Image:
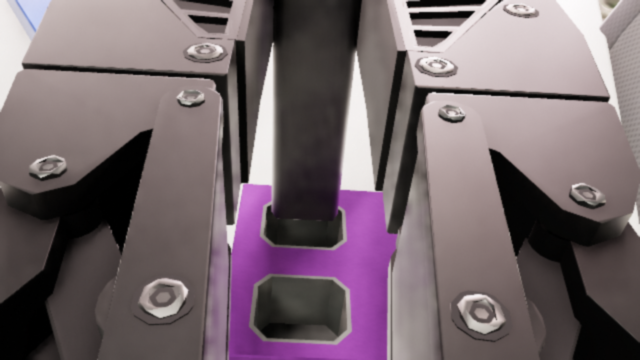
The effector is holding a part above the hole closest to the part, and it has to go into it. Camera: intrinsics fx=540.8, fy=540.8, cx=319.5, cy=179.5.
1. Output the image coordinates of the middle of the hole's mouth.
x=304, y=222

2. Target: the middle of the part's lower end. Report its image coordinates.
x=304, y=209

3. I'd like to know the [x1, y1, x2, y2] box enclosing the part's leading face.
[276, 194, 331, 224]

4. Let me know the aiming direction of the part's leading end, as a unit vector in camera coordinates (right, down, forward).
[-0.06, 0.78, 0.63]

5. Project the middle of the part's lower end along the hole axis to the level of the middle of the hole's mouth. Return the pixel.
x=304, y=212

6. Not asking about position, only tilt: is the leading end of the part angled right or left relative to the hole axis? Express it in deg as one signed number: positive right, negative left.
1

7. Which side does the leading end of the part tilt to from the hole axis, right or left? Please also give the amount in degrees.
1° right

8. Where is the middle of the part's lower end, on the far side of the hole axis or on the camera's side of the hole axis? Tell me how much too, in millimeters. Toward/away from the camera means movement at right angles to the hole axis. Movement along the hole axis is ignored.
4.7 mm to the far side
